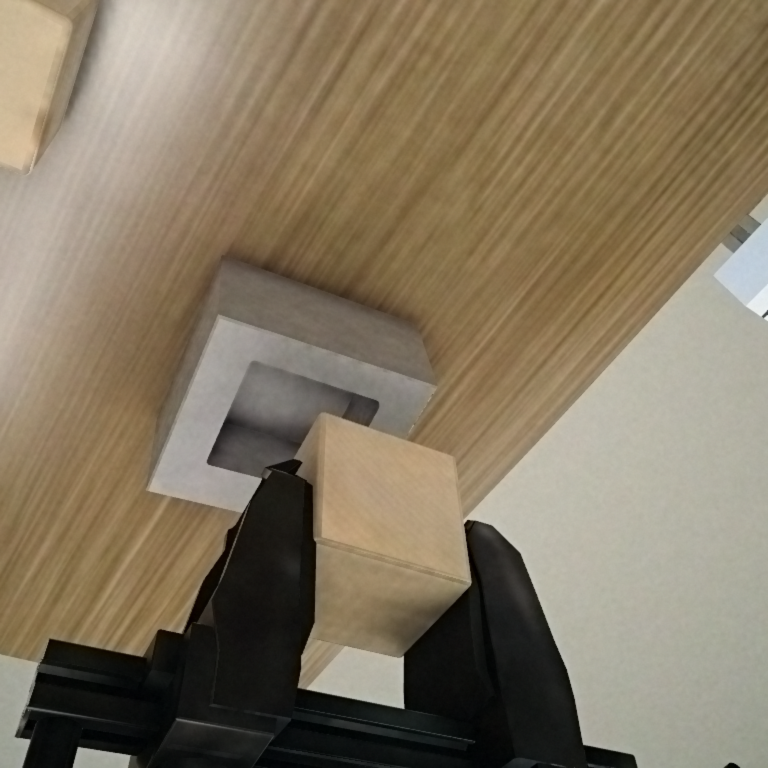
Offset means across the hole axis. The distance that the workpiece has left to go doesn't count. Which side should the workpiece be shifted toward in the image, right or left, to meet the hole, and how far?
Left, 14 mm
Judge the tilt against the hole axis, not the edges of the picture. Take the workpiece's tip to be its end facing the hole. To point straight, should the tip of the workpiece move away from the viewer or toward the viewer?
away
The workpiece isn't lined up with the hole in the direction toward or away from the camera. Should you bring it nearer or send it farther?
Farther
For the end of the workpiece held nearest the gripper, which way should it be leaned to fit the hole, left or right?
right
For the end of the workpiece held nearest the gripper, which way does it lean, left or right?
left
